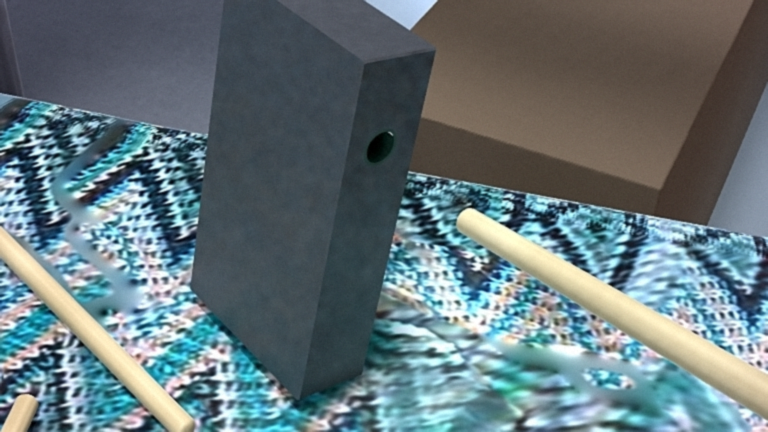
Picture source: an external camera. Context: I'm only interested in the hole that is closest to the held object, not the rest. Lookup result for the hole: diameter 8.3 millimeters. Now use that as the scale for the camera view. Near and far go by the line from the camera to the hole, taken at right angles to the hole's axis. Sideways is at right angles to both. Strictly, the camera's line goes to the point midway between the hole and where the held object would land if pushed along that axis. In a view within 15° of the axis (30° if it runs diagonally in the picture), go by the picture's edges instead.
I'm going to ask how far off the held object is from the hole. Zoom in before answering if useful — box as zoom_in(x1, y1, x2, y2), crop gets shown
zoom_in(310, 60, 600, 350)
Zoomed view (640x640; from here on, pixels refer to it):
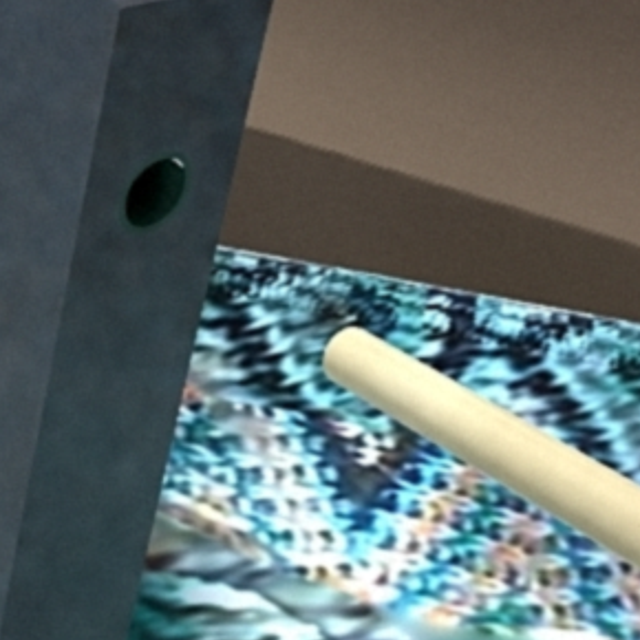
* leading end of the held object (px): [339, 350]
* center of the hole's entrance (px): [155, 192]
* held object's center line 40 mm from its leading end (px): [622, 516]
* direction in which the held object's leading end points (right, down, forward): [-0.58, -0.37, 0.72]
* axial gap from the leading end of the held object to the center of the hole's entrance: 29.7 mm
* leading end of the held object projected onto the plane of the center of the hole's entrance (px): [155, 208]
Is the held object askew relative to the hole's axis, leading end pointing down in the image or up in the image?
down
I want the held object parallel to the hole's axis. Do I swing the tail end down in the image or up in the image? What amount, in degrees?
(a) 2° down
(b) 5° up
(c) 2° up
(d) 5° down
d
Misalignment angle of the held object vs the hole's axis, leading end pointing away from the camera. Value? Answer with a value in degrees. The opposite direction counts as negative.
11
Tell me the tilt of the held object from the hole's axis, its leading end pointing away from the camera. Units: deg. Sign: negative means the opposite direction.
11
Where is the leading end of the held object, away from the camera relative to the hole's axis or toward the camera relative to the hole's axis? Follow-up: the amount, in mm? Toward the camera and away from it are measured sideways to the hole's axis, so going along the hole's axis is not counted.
away, 1.6 mm
